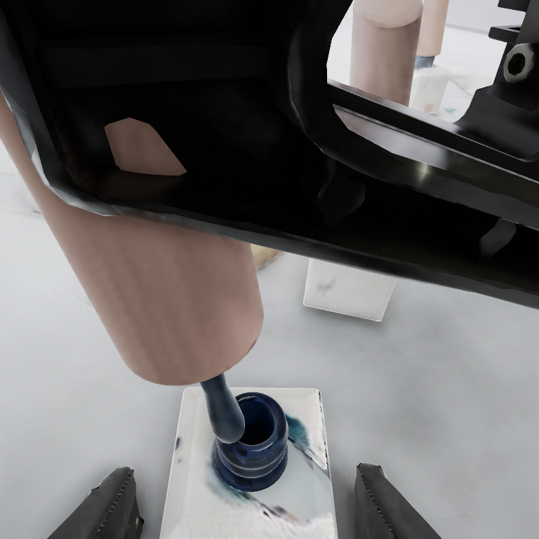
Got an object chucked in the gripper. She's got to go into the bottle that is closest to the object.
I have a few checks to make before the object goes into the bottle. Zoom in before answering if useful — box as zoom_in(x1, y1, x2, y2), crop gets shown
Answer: zoom_in(110, 269, 380, 539)
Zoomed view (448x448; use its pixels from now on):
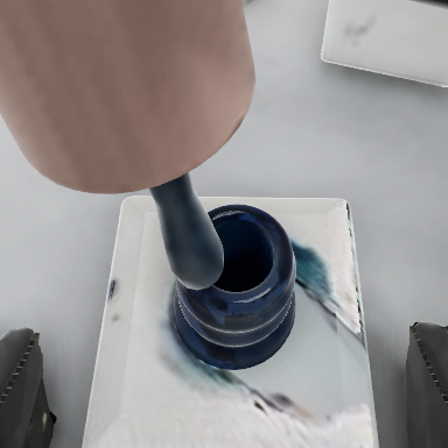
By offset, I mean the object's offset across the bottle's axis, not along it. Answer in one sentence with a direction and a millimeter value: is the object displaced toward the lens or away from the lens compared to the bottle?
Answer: It is displaced 4 mm toward the lens.
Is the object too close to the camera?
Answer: Yes.
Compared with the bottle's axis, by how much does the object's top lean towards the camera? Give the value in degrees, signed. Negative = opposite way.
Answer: -1
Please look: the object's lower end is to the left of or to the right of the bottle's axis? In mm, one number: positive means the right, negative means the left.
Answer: -3
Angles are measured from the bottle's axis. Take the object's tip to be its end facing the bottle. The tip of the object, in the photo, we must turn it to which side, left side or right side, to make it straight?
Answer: left
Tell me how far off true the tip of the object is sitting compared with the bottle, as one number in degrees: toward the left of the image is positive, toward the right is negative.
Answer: -9°
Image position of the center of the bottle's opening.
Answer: (236, 251)
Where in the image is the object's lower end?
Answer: (201, 271)
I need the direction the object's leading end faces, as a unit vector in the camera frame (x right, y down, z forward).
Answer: [0.11, 0.74, 0.66]
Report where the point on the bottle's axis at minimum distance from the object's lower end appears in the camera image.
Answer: (237, 227)
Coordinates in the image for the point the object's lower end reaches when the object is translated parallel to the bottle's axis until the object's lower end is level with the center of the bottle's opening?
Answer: (202, 293)
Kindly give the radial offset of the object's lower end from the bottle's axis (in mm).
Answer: 5
